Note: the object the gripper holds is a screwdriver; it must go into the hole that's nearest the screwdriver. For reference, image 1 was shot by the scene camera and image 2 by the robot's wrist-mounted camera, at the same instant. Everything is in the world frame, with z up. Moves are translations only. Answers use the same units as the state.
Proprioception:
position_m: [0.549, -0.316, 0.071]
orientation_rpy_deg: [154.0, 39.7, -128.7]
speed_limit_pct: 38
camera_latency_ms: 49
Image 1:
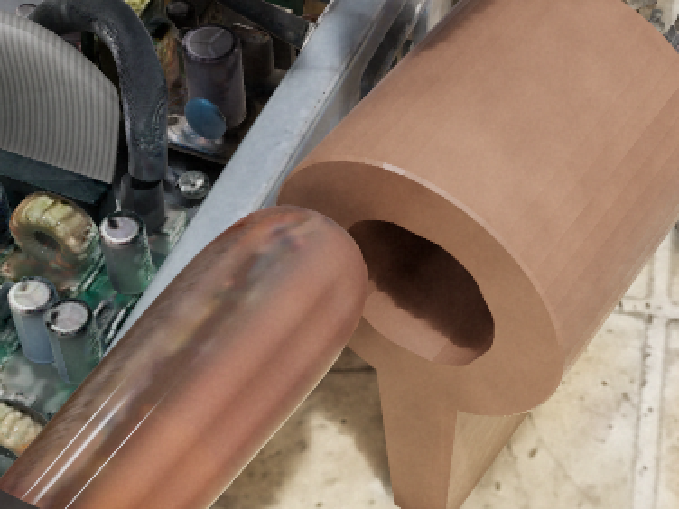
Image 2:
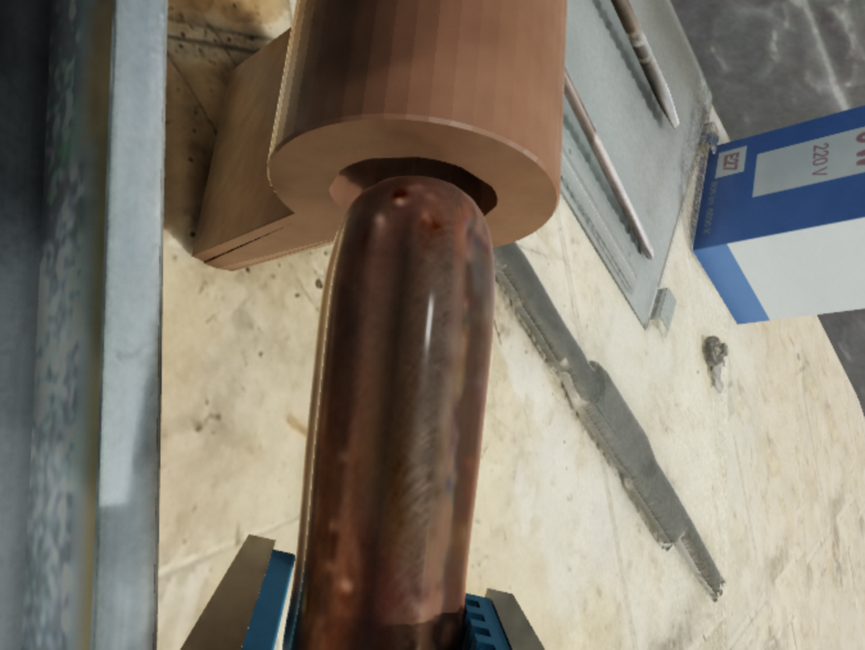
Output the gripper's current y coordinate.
-0.316
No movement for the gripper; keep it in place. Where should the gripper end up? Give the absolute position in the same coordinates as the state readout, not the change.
[0.549, -0.316, 0.071]
